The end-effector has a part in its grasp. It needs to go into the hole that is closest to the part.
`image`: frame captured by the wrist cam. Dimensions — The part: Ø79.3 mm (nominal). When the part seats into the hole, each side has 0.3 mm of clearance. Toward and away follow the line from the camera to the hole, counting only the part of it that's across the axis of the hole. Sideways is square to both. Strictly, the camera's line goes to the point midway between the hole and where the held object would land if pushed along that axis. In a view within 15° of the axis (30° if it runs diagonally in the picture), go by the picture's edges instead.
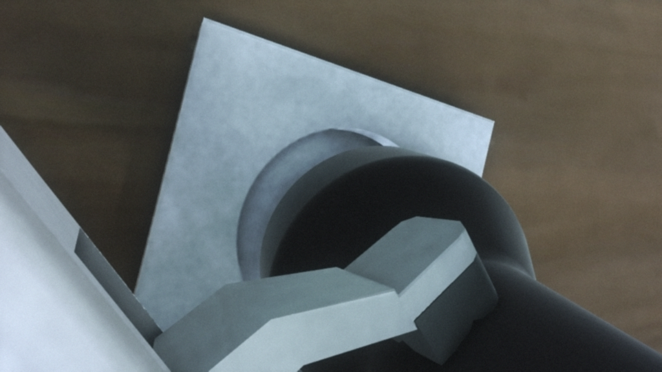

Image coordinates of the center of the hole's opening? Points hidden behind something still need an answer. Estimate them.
[345, 236]
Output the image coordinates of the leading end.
[375, 259]
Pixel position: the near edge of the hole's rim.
[247, 192]
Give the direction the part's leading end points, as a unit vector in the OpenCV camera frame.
[-0.22, -0.19, 0.96]
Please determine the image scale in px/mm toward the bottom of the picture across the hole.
2.7
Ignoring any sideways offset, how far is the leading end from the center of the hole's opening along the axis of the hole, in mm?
13.7 mm
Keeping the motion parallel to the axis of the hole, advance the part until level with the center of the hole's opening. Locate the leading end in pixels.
[358, 252]
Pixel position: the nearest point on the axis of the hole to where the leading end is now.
[361, 243]
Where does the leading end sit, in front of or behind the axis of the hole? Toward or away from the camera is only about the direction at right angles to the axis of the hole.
Behind
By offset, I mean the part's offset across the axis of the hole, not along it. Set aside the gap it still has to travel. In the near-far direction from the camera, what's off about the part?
It's too far from the camera.
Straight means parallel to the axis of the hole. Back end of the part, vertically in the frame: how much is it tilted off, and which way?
10°, down
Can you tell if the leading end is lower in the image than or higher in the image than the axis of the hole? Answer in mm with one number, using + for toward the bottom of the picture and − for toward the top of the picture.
+3.2
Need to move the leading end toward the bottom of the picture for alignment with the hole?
No
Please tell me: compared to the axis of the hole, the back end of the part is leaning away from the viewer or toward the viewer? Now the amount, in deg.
4° toward
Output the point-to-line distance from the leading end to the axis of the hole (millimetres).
8.2
